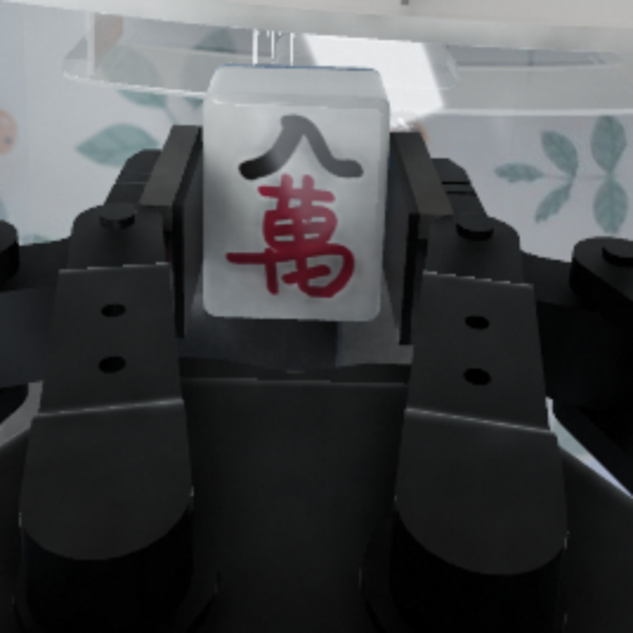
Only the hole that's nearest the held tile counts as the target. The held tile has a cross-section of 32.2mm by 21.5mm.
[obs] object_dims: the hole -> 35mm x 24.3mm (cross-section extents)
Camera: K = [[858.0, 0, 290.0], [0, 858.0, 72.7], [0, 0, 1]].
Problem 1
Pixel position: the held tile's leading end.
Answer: [291, 292]
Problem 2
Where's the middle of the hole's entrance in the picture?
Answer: [252, 330]
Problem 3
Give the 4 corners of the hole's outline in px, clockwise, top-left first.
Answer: [171, 293], [339, 298], [345, 372], [152, 365]
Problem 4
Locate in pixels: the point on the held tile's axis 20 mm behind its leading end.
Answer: [294, 196]
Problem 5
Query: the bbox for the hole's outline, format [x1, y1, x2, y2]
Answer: [152, 293, 345, 372]
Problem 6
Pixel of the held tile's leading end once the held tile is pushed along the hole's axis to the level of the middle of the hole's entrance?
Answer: [290, 326]
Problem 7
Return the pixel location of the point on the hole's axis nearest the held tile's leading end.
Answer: [253, 295]
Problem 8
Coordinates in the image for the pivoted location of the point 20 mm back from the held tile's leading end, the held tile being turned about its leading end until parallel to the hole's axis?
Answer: [295, 198]
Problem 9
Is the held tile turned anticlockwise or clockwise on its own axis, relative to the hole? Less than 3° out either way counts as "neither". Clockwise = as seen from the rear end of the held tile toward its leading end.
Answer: neither
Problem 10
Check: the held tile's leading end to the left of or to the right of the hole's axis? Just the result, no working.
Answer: Right
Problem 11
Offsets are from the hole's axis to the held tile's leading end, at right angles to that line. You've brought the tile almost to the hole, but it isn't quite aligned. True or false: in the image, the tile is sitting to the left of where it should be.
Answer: False
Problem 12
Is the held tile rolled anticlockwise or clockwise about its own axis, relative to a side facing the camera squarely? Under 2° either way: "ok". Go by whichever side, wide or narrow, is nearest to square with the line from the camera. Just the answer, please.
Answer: ok
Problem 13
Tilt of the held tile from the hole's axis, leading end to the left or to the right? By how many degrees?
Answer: 1° right
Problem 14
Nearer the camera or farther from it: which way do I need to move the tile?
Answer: Nearer the camera.
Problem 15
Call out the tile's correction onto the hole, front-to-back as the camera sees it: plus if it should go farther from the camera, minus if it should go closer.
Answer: -1.7 mm
